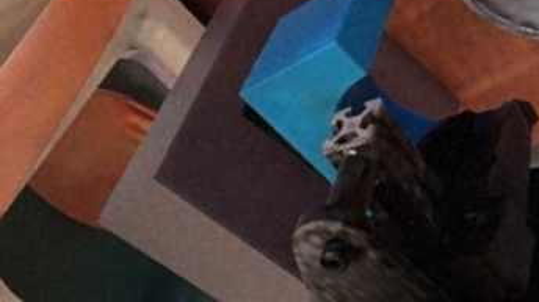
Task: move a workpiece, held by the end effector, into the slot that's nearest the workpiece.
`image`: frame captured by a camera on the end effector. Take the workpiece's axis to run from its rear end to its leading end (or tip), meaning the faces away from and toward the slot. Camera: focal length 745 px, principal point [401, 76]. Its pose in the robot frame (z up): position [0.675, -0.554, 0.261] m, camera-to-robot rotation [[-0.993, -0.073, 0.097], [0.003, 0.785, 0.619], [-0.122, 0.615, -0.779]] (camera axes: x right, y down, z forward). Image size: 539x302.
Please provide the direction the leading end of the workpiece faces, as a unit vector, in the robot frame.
[0.79, 0.61, -0.08]
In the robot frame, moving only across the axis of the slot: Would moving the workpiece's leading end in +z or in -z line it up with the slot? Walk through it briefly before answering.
Move down in the image ≈ -0.1 mm, along [-0.61, 0.64, 0.47]
Move away from the camera ≈ 33.3 mm, along [-0.32, 0.34, -0.88]
z: -0.1 × 0.47 + 33.3 × -0.88 = -29.4 mm
Answer: -z
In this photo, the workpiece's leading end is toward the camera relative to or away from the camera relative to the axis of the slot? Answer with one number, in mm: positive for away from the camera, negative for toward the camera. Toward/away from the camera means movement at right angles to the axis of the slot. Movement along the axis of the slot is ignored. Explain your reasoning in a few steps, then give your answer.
Leading end at [343, 138], slot at [336, 142]
Gap along the axis ≈ 27.3 mm
Pushed straight in, it lands at [272, 185]
Its miss has a component of 76.4 px toward the camera
Scale that way ≈ 2.29 px/mm
Offset = 76.4 / 2.29 = 33.4 mm
Answer: -33.4
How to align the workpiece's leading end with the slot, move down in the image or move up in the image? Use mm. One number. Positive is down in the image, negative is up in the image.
-0.1
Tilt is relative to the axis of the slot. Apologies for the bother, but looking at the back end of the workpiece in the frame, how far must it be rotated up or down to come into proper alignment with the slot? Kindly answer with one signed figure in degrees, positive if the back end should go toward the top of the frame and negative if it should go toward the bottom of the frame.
+7°
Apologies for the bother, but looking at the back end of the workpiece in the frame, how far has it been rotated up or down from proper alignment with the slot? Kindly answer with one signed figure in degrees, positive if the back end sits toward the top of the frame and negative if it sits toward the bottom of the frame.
-7°
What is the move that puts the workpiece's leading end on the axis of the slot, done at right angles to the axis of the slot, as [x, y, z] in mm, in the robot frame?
[-10.7, 11.3, -29.5]
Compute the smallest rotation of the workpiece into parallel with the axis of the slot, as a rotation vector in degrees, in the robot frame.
[3, -3, 6]
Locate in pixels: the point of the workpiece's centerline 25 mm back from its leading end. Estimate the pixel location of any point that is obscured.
[424, 102]
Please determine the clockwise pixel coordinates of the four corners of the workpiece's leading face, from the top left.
[278, 18], [425, 172], [406, 256], [236, 94]
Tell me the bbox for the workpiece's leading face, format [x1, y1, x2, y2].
[236, 18, 425, 256]
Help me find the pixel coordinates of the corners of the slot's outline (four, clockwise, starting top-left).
[270, 46], [412, 165], [401, 238], [241, 114]
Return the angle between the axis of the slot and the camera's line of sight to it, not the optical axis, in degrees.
53°
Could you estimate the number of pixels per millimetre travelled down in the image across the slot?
3.3
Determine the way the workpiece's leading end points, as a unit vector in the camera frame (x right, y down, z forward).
[-0.77, 0.37, 0.52]
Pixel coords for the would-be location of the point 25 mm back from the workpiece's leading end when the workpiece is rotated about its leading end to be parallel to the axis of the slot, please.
[418, 89]
